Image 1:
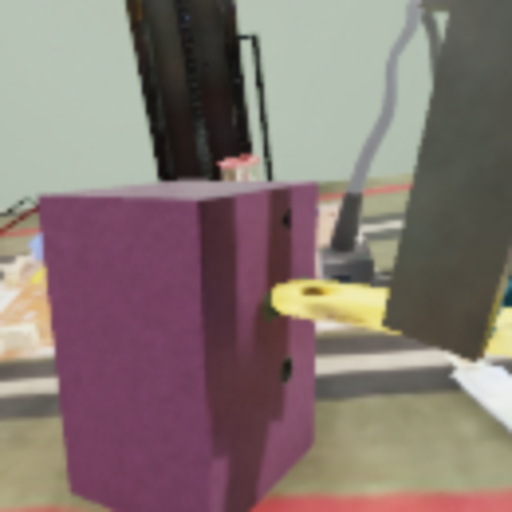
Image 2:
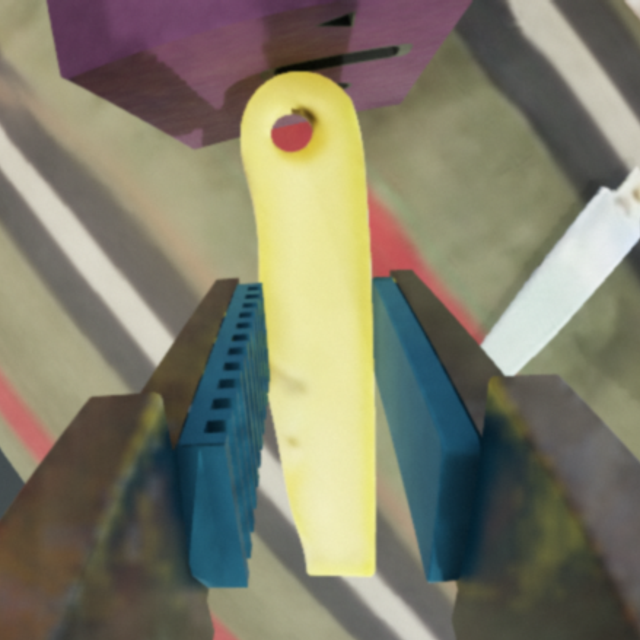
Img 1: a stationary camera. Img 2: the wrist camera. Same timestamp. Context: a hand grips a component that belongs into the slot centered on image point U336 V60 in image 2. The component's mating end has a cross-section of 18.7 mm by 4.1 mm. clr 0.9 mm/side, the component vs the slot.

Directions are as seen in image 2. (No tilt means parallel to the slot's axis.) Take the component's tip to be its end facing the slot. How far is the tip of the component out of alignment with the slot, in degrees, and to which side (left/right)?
8 degrees, right
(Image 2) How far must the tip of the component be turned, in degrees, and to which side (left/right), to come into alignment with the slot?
8 degrees, left
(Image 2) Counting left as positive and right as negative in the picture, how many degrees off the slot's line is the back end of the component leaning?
8°
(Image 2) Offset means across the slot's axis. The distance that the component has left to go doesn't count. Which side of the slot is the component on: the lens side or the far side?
the lens side
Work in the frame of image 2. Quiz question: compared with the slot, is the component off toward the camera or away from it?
Toward it
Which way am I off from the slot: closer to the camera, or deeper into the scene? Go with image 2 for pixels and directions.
Closer to the camera.
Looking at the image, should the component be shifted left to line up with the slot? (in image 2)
No
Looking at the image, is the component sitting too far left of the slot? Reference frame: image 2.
Yes
